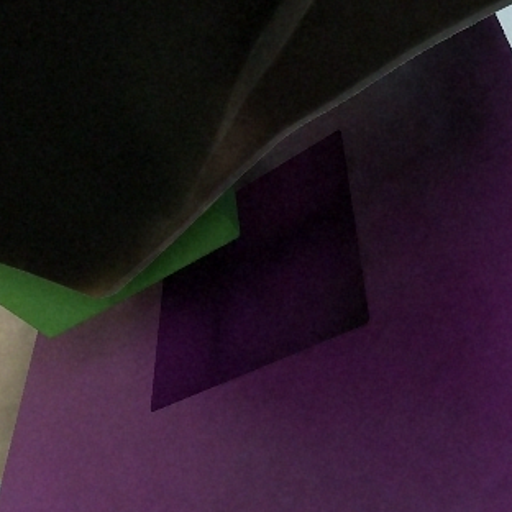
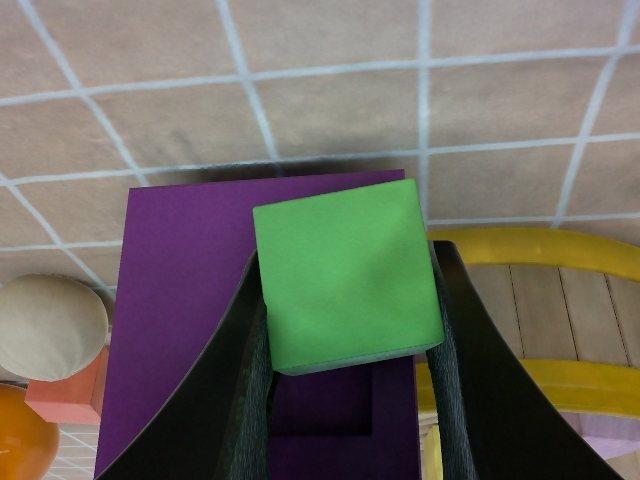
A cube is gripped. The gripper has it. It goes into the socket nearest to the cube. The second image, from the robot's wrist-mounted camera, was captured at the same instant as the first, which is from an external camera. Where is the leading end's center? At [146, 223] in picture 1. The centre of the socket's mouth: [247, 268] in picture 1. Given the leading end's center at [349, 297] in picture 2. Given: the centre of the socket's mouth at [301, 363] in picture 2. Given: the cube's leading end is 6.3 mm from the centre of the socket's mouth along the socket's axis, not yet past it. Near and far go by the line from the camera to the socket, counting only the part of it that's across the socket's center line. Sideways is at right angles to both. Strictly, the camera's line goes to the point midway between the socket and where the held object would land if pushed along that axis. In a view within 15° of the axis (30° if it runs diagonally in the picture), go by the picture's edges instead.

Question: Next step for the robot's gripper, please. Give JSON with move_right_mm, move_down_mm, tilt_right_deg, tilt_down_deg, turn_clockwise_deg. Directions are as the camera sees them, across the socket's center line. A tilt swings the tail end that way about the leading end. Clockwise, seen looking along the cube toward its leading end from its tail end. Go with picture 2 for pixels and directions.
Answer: {"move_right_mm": -13.5, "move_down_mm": 15.4, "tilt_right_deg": -5, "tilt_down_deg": -6, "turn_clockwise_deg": 9}
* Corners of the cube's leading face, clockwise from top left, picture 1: [77, 213], [227, 118], [243, 237], [50, 346]
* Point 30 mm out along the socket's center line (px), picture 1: [51, 93]
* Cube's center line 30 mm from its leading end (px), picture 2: [348, 274]
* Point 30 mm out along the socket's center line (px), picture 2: [275, 341]
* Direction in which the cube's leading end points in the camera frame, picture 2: [0.06, 0.25, 0.97]
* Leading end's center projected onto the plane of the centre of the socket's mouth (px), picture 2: [352, 303]
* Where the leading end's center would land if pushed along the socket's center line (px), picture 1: [176, 247]
